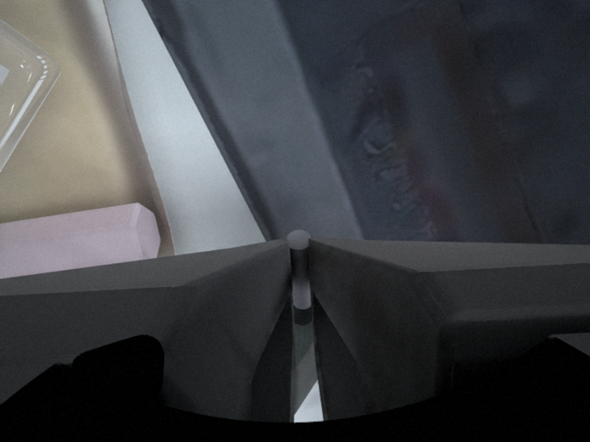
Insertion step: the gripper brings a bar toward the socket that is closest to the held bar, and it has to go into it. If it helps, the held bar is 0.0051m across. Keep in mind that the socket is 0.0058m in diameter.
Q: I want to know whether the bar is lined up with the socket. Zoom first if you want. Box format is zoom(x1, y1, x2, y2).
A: zoom(250, 210, 370, 330)
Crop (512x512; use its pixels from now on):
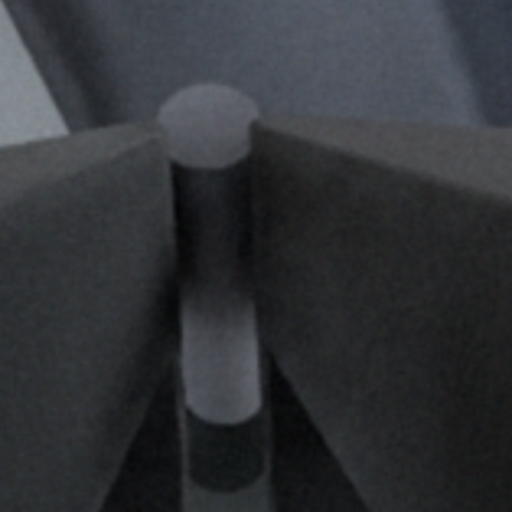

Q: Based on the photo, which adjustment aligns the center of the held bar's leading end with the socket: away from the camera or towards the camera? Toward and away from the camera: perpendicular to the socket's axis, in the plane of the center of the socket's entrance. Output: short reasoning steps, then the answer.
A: Leading end at (225, 385), socket at (224, 447)
Gap along the axis ≈ 4.8 mm
Pushed straight in, it lands at (228, 421)
Its miss has a component of 26.1 px away from the camera
Scale that way ≈ 15.24 px/mm
Offset = 26.1 / 15.24 = 1.7 mm
So: towards

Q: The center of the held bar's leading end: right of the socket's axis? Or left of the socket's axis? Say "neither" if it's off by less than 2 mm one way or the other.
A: neither

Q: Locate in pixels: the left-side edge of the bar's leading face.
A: (181, 389)

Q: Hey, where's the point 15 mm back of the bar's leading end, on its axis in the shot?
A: (216, 252)

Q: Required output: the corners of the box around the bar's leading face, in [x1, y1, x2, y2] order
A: [181, 346, 268, 425]

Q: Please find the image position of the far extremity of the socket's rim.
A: (220, 403)

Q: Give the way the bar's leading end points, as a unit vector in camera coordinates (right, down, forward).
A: [0.05, 0.61, 0.79]

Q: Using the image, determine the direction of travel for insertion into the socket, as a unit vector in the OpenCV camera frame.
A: [0.06, 0.60, 0.80]

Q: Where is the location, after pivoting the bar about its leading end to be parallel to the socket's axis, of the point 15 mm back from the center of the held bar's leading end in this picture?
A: (212, 256)
